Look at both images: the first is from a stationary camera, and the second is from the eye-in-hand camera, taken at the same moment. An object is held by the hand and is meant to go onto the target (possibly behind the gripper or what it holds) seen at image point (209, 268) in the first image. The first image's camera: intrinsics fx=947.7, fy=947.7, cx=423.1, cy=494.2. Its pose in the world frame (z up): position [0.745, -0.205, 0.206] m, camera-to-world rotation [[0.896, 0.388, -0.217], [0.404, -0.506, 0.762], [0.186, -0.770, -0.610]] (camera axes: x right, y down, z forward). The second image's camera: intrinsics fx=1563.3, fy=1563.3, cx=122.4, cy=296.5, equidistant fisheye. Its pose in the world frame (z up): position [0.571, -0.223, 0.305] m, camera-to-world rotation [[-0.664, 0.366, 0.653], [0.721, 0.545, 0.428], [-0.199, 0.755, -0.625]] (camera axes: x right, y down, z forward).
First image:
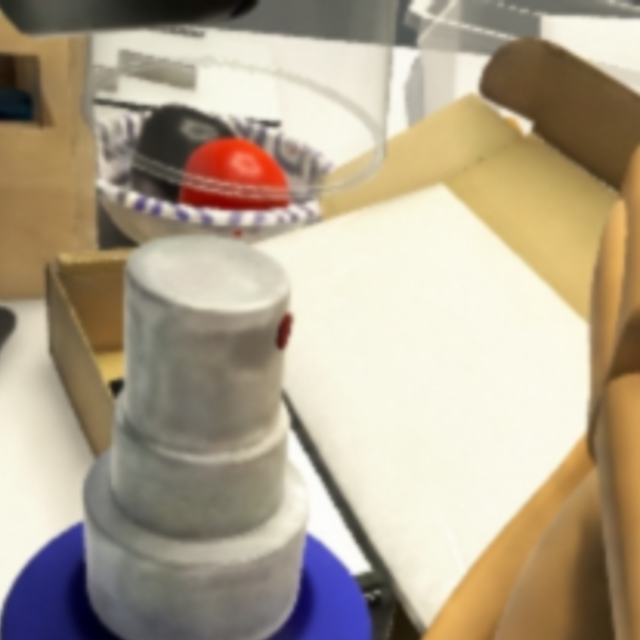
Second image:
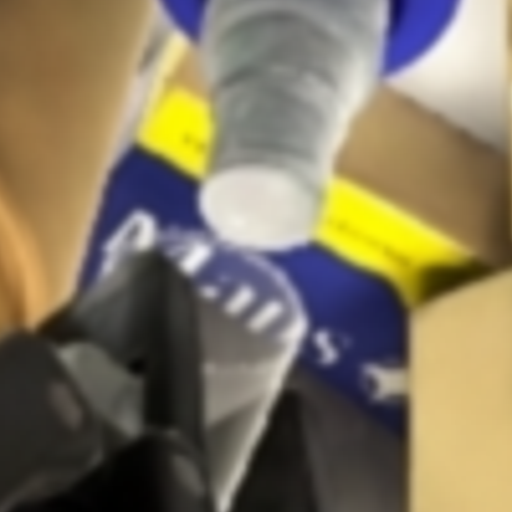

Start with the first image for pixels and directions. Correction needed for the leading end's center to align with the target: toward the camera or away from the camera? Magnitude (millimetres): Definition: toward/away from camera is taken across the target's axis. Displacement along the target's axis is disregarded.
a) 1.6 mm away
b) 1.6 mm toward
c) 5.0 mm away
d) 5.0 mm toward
c
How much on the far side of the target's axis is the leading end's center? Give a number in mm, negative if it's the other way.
-5.0
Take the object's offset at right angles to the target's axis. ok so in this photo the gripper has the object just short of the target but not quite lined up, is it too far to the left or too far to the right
too far to the right
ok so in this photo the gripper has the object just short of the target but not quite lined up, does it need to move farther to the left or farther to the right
farther to the left
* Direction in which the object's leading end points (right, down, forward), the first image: [-0.21, 0.71, 0.67]
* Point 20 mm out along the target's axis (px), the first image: [220, 74]
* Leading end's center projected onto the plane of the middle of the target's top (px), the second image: [222, 208]
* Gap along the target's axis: 17.1 mm
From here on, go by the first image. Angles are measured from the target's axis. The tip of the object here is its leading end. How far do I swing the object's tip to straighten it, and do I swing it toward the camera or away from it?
5°, toward the camera
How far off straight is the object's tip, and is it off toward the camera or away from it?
5°, away from the camera
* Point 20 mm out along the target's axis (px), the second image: [239, 320]
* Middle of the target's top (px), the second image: [261, 209]
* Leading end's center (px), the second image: [202, 302]
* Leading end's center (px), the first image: [239, 126]
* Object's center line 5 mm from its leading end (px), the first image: [243, 72]
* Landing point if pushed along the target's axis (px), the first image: [227, 292]
